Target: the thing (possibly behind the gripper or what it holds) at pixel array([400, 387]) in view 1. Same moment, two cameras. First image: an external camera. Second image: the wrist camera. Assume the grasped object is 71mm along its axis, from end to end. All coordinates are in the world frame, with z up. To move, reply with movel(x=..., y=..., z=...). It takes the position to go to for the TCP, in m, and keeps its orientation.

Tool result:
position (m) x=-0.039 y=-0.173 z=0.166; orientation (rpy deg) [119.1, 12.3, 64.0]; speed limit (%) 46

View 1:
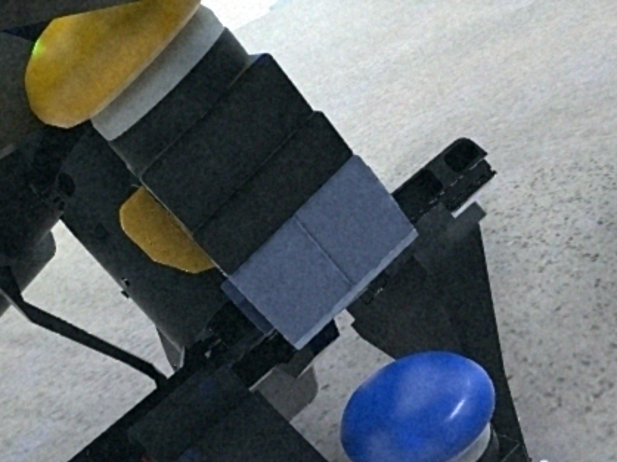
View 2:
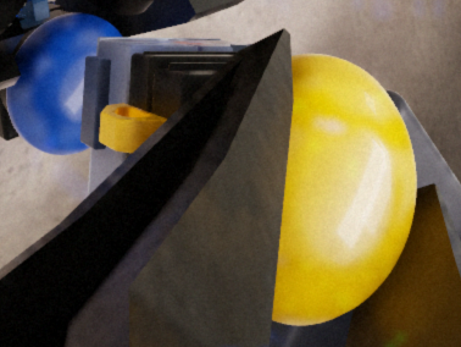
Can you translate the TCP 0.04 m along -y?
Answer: movel(x=-0.039, y=-0.213, z=0.166)

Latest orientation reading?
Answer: [119.1, 12.3, 64.0]
